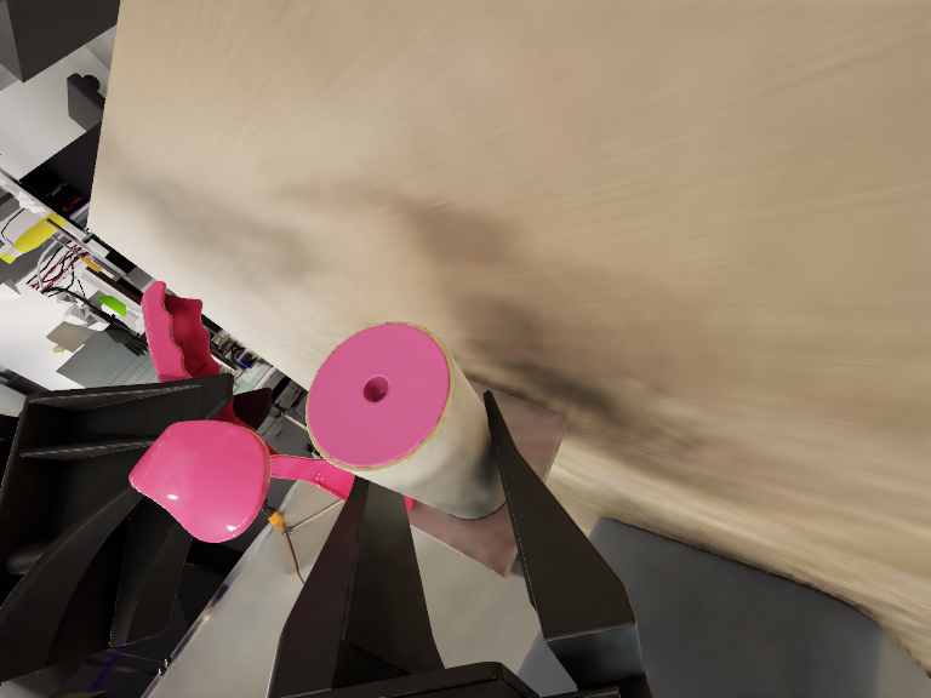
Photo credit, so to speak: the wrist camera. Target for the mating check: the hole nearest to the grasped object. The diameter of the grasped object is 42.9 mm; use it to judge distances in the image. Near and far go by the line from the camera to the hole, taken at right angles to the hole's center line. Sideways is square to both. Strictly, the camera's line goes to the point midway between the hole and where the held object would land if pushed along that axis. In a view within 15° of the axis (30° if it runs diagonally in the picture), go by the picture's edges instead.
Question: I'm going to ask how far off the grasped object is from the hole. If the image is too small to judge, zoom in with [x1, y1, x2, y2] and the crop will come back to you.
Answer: [260, 260, 540, 540]
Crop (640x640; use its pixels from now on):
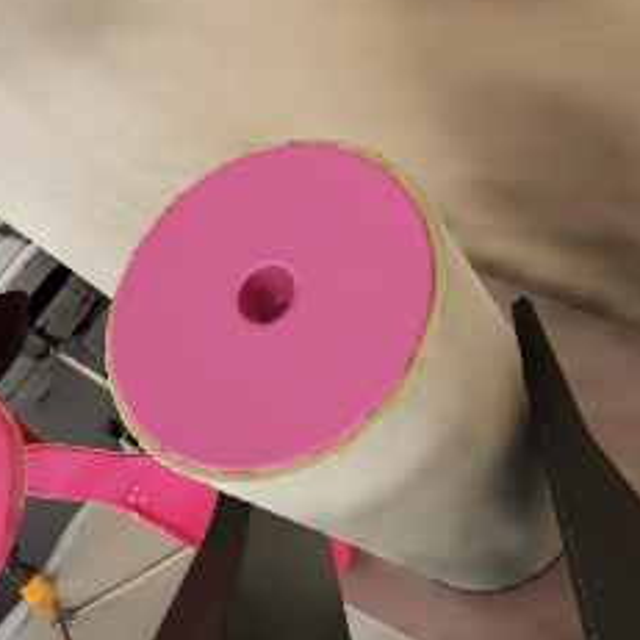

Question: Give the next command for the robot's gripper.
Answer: Tilt the grasped object's rear end 6 degrees right, pivoting on its leading end. Shift the grasped object 0.0010 m left and 0.0051 m farther from the camera. Then push it straight in.
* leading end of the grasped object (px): (484, 478)
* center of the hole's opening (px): (484, 488)
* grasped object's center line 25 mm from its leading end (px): (449, 449)
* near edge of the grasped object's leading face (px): (541, 572)
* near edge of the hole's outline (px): (538, 577)
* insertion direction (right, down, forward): [0.16, 0.49, 0.85]
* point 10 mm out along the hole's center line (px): (478, 477)
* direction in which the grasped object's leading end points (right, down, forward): [0.27, 0.46, 0.85]
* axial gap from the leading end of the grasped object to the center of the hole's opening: 0.0242 m
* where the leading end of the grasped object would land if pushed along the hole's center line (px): (500, 505)
